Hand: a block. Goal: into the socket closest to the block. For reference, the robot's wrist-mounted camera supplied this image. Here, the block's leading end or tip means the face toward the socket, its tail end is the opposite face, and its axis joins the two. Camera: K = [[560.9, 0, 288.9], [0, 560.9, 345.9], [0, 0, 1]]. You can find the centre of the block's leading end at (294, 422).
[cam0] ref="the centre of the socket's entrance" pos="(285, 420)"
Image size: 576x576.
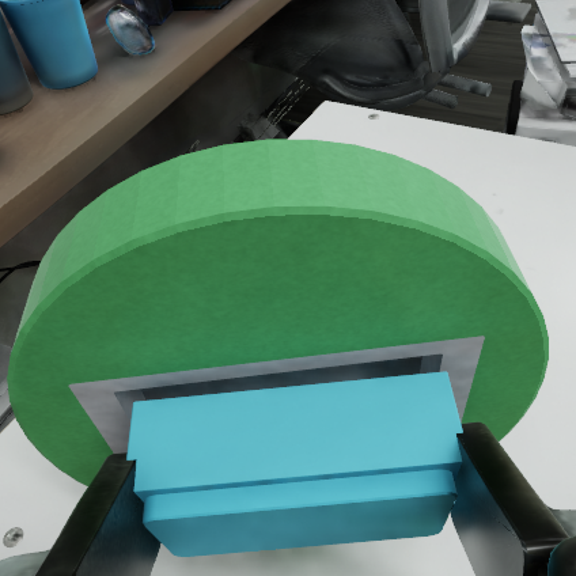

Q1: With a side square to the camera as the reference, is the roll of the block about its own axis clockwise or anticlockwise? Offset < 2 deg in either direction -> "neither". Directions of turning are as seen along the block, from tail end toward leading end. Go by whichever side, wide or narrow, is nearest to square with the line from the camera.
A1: anticlockwise

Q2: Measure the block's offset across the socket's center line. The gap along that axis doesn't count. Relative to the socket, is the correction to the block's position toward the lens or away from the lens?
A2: Away from the lens

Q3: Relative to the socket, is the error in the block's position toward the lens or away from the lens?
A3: Toward the lens

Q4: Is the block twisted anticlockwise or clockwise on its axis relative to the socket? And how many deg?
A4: 0 deg

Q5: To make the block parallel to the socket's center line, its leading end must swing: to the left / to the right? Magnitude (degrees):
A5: left, 1 deg

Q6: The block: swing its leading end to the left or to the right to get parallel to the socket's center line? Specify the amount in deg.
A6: left, 1 deg

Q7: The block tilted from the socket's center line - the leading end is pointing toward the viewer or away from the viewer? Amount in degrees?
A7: toward, 5 deg

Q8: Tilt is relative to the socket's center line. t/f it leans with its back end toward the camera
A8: false

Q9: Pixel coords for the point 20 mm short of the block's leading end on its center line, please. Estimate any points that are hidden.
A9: (301, 510)

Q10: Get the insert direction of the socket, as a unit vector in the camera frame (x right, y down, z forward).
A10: [-0.08, -0.77, 0.64]

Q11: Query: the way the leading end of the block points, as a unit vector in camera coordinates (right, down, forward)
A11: [-0.06, -0.82, 0.57]

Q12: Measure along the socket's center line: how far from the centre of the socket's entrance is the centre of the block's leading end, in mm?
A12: 3.6 mm

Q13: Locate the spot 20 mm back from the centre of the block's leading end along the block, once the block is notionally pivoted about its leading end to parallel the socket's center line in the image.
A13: (303, 507)

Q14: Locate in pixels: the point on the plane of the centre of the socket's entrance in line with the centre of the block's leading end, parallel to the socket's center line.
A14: (293, 409)
